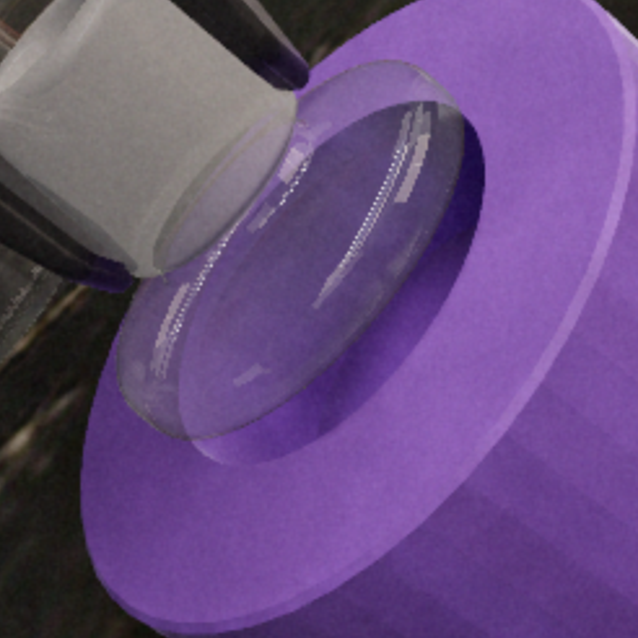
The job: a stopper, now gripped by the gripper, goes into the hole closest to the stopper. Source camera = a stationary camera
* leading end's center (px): [308, 265]
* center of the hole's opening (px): [322, 275]
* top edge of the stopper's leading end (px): [449, 98]
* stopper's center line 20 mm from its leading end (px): [138, 118]
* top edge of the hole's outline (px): [449, 105]
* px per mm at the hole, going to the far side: 5.4
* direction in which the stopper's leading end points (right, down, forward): [0.73, 0.63, 0.25]
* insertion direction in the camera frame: [0.74, 0.57, 0.37]
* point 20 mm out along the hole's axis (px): [159, 152]
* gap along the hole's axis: 5 mm
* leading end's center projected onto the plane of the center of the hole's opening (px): [350, 297]
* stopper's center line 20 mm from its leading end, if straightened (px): [135, 135]
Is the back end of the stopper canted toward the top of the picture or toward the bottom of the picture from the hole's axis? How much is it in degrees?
4 degrees up
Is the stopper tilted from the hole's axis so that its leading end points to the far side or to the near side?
near side
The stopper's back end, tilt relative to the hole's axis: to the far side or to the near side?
far side
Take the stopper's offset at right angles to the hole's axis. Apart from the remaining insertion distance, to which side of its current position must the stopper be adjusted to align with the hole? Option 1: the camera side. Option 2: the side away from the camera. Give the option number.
2
